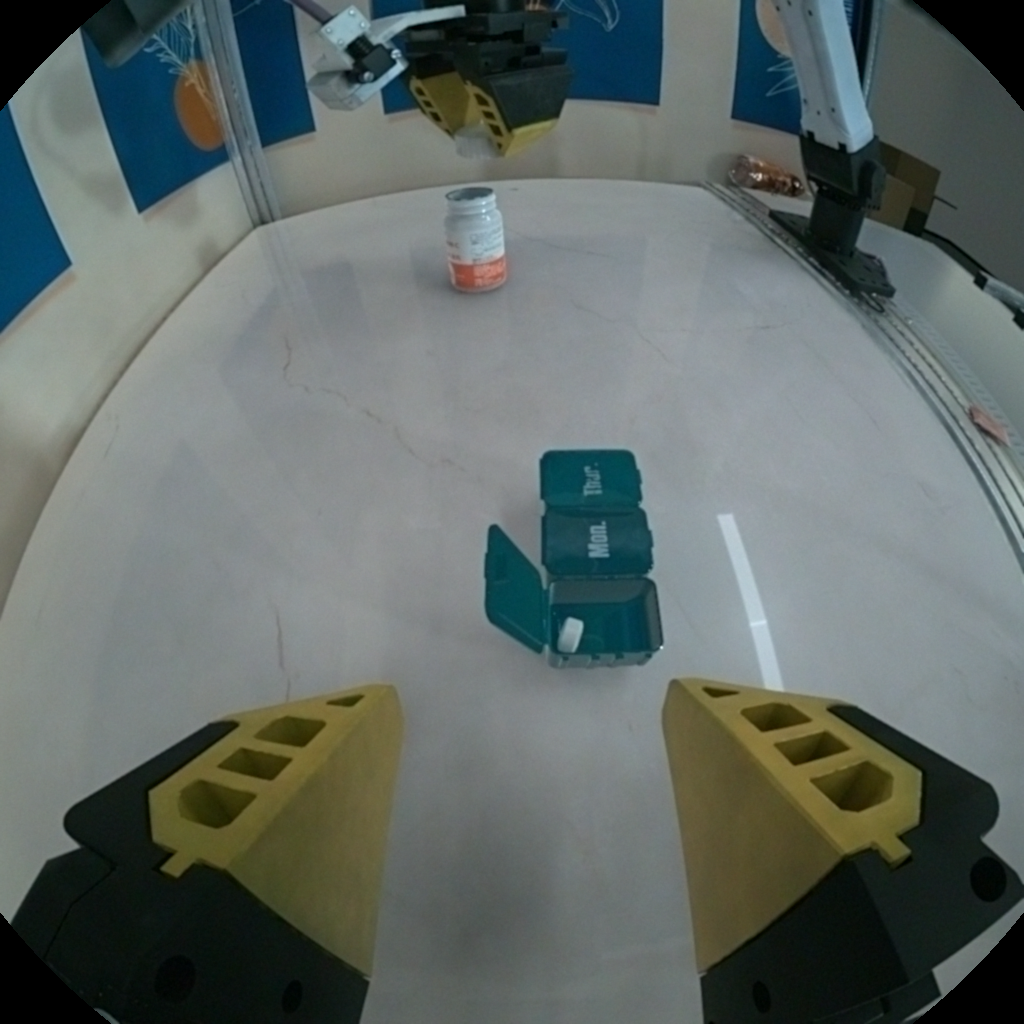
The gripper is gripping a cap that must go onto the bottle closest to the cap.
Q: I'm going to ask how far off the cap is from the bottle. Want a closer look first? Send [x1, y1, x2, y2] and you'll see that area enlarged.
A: [450, 90, 610, 250]
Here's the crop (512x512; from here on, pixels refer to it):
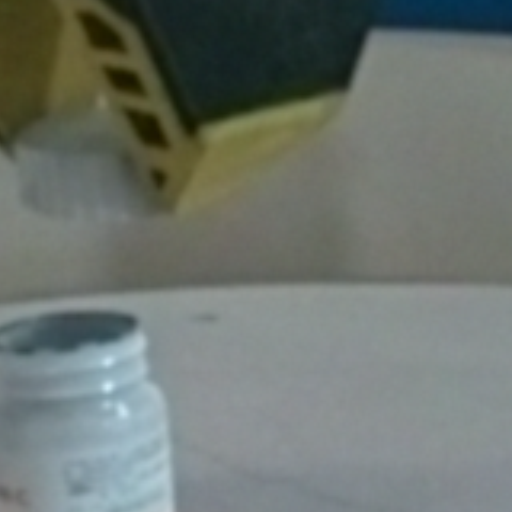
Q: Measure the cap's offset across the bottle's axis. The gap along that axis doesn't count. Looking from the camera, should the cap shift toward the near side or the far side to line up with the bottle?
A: Far side
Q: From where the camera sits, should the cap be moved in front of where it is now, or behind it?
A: behind
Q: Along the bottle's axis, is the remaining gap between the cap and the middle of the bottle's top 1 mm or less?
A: no
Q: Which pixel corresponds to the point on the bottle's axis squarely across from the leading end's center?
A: (47, 187)
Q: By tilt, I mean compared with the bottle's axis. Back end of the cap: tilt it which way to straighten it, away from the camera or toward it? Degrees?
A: Away from the camera, 9°
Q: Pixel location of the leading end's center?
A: (122, 190)
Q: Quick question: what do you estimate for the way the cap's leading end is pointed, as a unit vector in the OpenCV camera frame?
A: [0.03, 0.43, 0.90]
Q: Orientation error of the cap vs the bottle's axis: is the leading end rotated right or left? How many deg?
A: 0°
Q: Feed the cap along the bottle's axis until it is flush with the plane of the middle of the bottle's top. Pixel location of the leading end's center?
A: (134, 338)
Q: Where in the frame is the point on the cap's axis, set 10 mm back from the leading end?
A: (119, 149)
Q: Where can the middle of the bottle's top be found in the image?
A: (62, 329)
